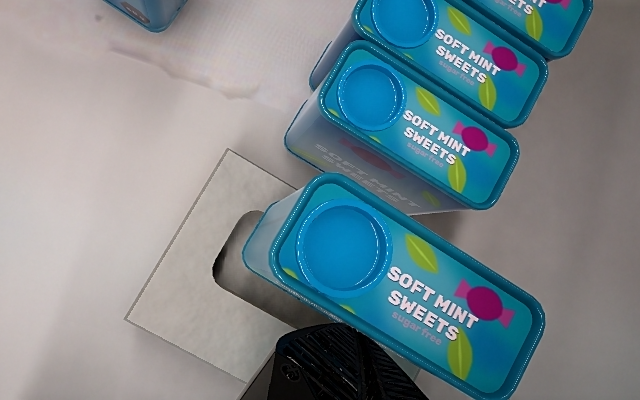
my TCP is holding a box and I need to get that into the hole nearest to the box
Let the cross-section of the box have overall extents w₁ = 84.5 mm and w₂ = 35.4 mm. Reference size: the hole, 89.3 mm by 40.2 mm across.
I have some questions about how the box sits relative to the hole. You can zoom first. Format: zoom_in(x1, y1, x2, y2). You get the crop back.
zoom_in(120, 30, 490, 400)
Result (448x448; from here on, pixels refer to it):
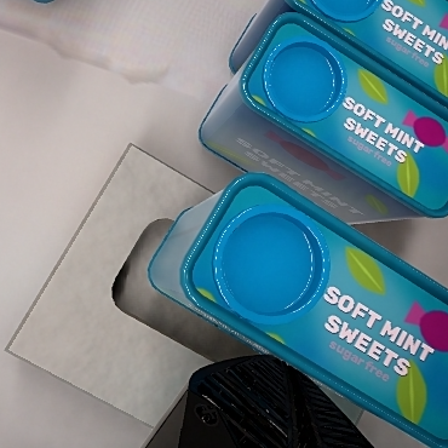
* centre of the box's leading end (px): (259, 297)
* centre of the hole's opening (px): (228, 310)
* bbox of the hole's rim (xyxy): [102, 209, 346, 410]
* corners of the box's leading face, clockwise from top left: (188, 198), (372, 313), (328, 394), (138, 279)
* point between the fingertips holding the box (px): (275, 373)
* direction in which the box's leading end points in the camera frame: [-0.21, 0.09, 0.97]
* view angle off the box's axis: 14°
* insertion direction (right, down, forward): [-0.20, 0.06, 0.98]
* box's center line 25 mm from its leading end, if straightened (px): (275, 302)
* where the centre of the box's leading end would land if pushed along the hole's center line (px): (252, 295)

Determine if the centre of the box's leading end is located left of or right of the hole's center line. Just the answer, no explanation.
right

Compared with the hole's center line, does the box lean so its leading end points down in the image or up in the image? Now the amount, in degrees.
1° down

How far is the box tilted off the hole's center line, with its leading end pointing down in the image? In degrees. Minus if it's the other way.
1

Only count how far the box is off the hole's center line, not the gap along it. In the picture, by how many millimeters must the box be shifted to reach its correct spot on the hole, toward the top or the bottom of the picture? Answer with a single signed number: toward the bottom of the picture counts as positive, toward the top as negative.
+6.1 mm

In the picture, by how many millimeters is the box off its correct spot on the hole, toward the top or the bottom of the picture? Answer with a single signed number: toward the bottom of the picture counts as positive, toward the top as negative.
-6.1 mm

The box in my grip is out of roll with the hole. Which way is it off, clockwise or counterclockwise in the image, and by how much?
Clockwise, by 2°.
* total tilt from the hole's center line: 1°
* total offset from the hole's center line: 11.2 mm
